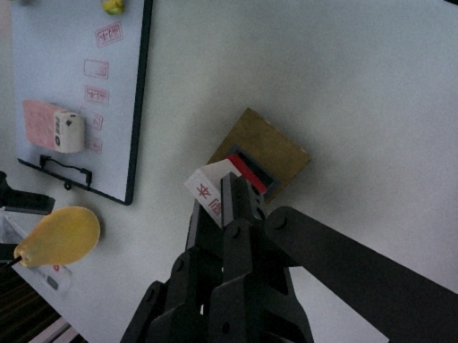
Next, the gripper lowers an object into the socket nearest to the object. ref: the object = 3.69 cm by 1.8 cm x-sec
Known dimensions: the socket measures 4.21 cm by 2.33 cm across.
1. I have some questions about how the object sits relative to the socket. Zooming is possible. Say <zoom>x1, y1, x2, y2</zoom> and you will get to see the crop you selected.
<zoom>190, 130, 310, 250</zoom>
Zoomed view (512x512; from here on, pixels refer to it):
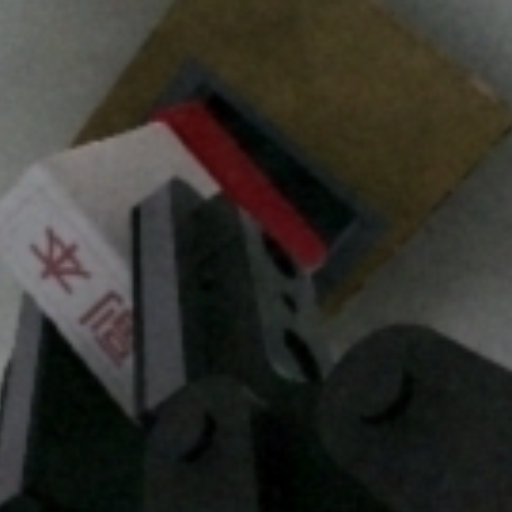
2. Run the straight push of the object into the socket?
No. Turn the object 8 deg counterclockwise, as seen from its tail end. Then push it straight in.
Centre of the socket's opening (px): (245, 191)
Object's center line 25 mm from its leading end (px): (187, 231)
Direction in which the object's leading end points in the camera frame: [0.34, -0.14, 0.93]
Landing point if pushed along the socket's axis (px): (244, 192)
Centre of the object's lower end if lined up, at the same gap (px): (231, 203)
